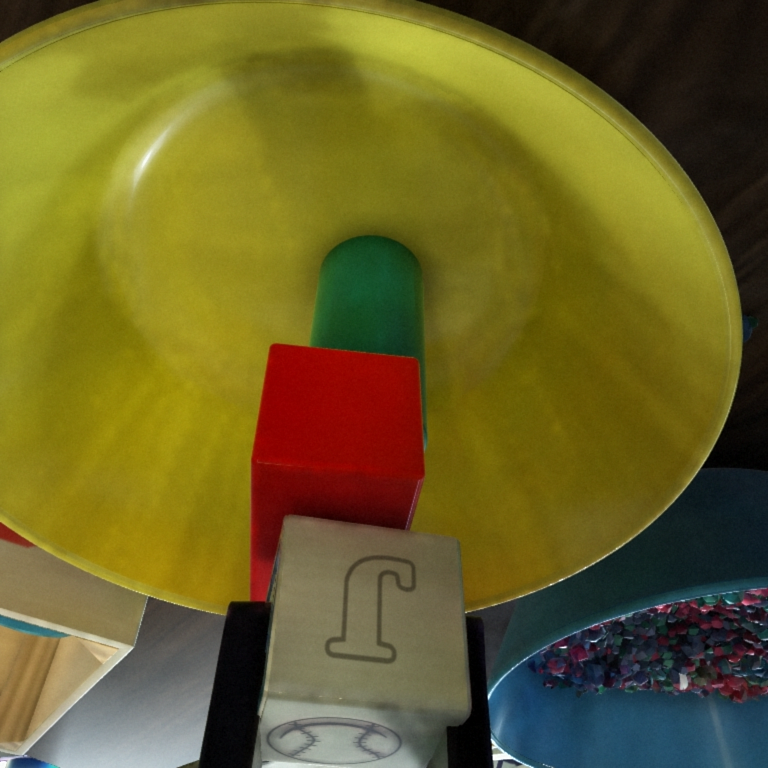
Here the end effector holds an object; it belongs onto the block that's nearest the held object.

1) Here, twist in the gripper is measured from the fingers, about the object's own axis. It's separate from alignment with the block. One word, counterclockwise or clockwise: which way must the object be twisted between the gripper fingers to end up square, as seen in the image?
counterclockwise

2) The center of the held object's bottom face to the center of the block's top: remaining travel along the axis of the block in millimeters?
3.3 mm

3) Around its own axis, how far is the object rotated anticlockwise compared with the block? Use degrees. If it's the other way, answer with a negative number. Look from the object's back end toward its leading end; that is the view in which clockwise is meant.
-5

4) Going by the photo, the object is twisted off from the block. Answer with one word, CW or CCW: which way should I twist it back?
CCW

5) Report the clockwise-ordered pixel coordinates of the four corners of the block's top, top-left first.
(248, 458), (427, 476), (380, 642), (248, 631)

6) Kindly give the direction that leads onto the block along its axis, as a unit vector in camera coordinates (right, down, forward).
[0.02, -0.70, 0.71]

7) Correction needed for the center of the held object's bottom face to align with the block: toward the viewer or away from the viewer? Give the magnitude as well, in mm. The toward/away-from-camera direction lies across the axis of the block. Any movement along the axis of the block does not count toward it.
5.8 mm away

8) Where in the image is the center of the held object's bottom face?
(357, 565)

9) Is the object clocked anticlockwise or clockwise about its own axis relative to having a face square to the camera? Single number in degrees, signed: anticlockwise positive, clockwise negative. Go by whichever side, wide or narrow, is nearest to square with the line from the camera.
-10

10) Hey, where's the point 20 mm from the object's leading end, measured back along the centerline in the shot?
(352, 674)

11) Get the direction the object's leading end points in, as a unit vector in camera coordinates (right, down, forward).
[0.01, -0.71, 0.70]

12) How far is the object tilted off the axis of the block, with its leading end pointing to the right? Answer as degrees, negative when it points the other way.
0

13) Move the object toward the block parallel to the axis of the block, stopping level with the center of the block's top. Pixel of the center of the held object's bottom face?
(358, 550)

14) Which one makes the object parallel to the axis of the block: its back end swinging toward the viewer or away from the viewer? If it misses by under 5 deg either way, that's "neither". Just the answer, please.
neither

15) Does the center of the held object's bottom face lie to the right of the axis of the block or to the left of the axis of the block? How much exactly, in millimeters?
6.1 mm right

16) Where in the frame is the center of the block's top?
(324, 565)

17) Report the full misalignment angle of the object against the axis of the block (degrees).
1
